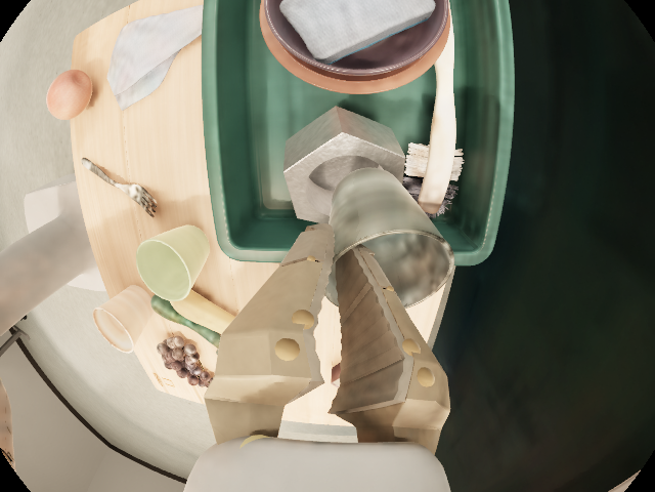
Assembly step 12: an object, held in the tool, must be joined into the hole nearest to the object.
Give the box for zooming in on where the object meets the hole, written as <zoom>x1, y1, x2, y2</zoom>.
<zoom>240, 130, 460, 350</zoom>
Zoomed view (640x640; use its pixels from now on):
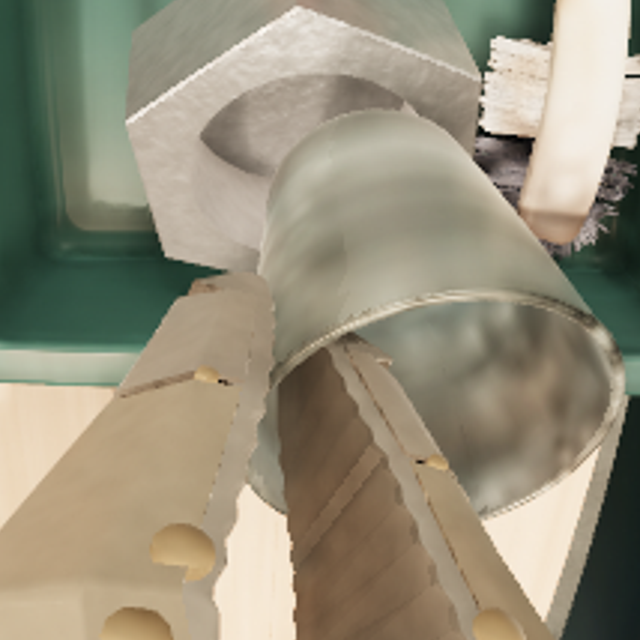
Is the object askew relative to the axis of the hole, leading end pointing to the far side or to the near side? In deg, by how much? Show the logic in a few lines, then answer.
If it were straight, the object would be seen about 46° from end-on
It's seen about 37° from end-on
Its tail end leans 46 - 37 = 9° to the near side, so its leading end points to the far side
So: far side, 9°
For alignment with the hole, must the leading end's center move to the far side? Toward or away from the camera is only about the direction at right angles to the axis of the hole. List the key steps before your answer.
Leading end at (370, 194), hole at (312, 173)
Gap along the axis ≈ 5.3 mm
Pushed straight in, it lands at (367, 181)
Its miss has a component of 18.9 px to the far side
Scale that way ≈ 2.66 px/mm
Offset = 18.9 / 2.66 = 7.1 mm
So: no
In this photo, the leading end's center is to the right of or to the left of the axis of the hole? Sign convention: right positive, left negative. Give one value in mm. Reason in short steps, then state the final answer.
Leading end at (370, 194), hole at (312, 173)
Gap along the axis ≈ 5.3 mm
Pushed straight in, it lands at (367, 181)
Its miss has a component of 52.2 px right
Scale that way ≈ 3.7 px/mm
Offset = 52.2 / 3.7 = 14.1 mm
So: +14.1
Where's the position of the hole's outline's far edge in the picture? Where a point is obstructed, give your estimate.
(332, 252)
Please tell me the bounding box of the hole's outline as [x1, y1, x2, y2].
[189, 73, 431, 254]
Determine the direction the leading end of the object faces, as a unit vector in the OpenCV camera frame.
[-0.06, -0.72, 0.69]
